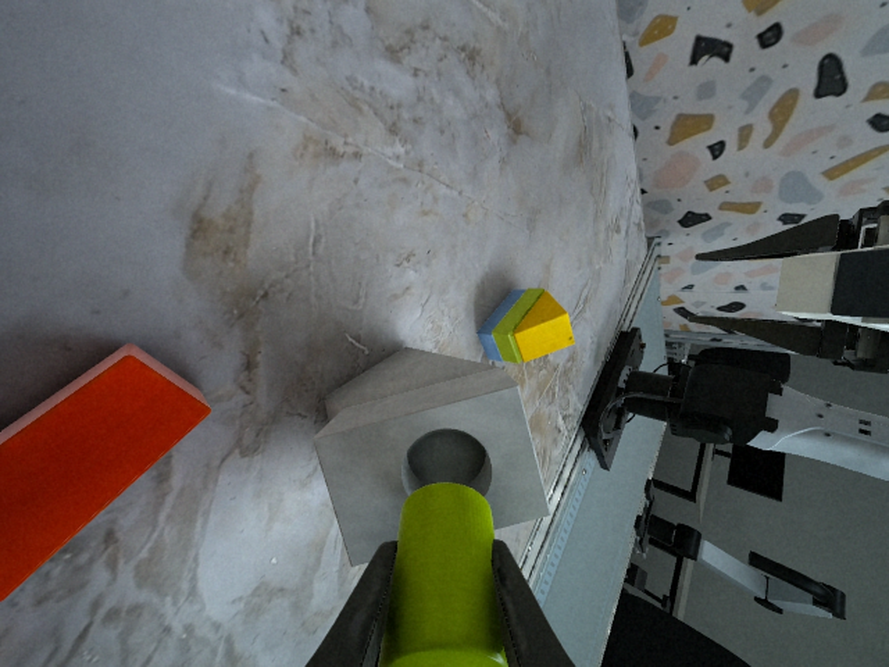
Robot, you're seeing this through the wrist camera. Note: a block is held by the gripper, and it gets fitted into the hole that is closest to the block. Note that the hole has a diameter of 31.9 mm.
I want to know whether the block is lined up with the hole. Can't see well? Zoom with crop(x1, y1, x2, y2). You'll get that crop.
crop(260, 317, 610, 667)
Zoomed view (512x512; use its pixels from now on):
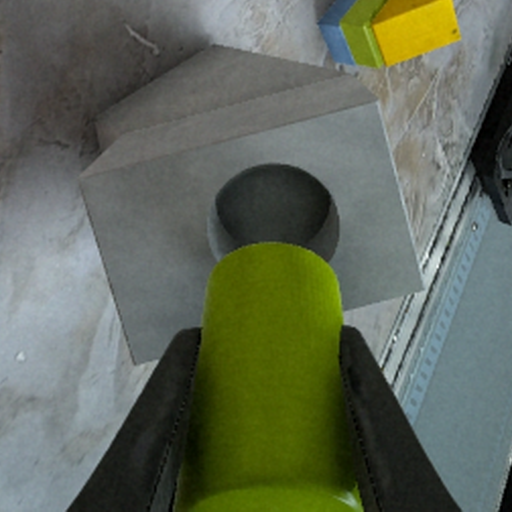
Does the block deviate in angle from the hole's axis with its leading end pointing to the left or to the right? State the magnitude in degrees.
right, 1.3°
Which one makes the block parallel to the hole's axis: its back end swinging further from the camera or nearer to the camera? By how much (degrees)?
nearer, 20.4°
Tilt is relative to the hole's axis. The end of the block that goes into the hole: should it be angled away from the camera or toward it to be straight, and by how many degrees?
Away from the camera, 20.4°
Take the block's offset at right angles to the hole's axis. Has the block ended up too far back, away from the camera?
Yes
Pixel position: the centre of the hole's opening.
(273, 228)
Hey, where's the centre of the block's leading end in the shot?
(272, 286)
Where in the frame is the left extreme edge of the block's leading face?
(207, 286)
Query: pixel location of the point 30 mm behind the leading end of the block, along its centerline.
(271, 465)
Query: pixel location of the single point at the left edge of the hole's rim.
(207, 229)
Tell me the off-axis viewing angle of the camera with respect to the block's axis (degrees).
54.2°
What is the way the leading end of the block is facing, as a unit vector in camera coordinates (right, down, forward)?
[0.01, -0.41, 0.91]
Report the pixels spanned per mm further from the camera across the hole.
4.0
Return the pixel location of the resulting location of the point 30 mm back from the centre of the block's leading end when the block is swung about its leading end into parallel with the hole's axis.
(274, 413)
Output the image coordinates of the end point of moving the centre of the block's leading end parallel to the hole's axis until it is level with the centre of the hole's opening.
(272, 256)
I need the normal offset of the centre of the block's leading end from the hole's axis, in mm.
7 mm
